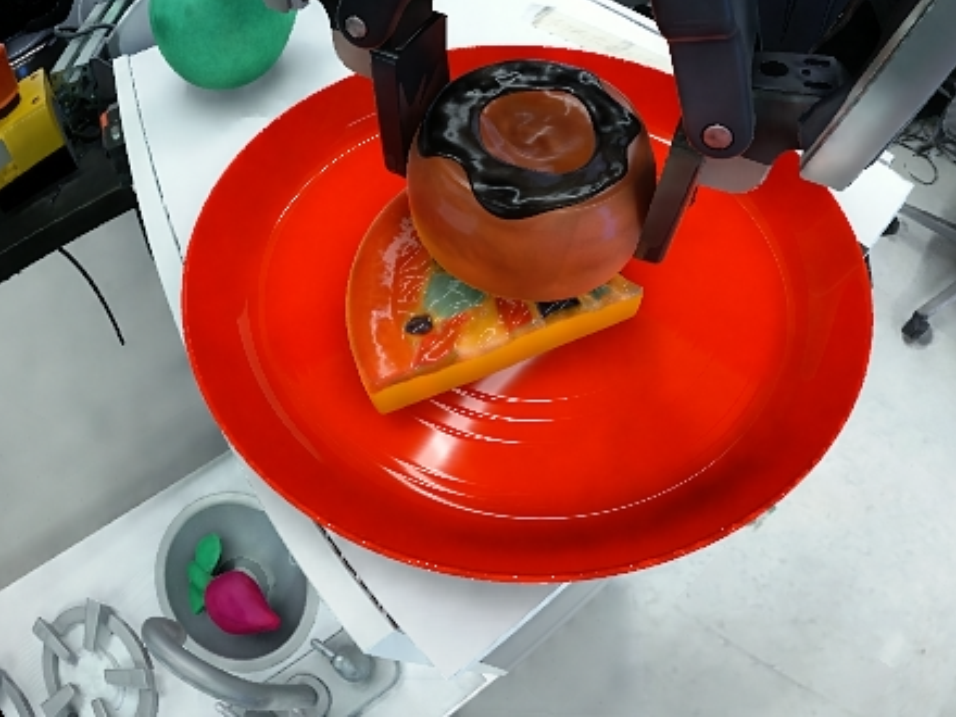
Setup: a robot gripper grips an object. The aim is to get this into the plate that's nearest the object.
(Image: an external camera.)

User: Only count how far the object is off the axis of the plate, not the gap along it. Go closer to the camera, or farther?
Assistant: Farther.
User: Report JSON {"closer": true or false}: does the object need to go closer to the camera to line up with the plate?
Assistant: {"closer": false}
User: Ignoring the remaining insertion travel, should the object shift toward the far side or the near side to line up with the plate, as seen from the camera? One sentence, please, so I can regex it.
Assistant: It should shift toward the far side.
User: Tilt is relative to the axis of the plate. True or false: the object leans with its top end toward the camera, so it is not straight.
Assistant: True
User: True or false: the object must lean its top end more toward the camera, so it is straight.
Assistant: False
